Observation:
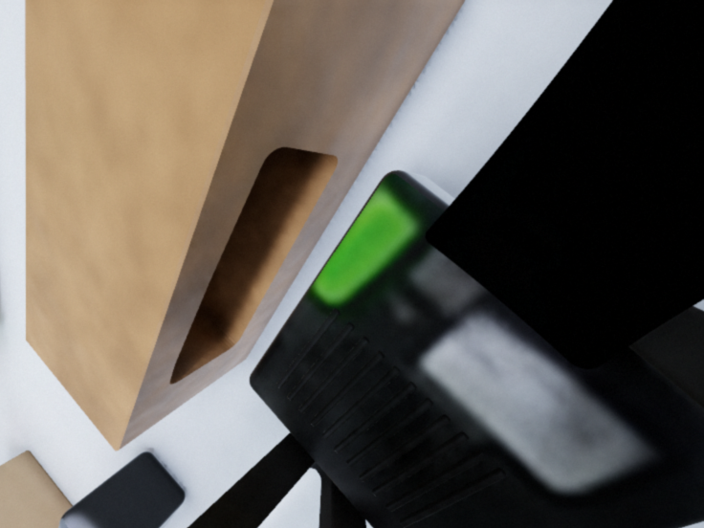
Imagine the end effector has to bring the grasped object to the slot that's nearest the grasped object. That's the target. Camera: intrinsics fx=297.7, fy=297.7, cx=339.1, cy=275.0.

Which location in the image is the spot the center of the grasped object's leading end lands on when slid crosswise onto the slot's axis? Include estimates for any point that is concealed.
[288, 323]
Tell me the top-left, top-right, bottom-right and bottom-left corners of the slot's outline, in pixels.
[267, 143], [342, 156], [236, 344], [164, 390]
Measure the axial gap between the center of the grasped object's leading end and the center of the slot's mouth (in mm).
16 mm
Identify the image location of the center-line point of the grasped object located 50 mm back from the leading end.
[478, 437]
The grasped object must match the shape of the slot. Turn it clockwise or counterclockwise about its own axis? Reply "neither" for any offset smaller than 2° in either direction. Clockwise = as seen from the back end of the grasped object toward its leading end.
neither
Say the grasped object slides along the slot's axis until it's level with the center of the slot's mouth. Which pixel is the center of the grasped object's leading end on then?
[278, 248]
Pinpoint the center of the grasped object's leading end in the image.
[321, 286]
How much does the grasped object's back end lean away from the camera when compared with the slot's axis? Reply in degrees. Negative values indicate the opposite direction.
-2.1
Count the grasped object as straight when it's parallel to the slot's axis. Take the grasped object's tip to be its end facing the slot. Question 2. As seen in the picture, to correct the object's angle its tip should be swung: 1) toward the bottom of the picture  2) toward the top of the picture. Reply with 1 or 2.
1
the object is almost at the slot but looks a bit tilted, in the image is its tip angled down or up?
its tip is angled up.
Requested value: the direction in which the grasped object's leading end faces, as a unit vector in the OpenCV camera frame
[-0.71, -0.66, 0.22]
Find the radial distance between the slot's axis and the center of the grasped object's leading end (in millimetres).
13 mm
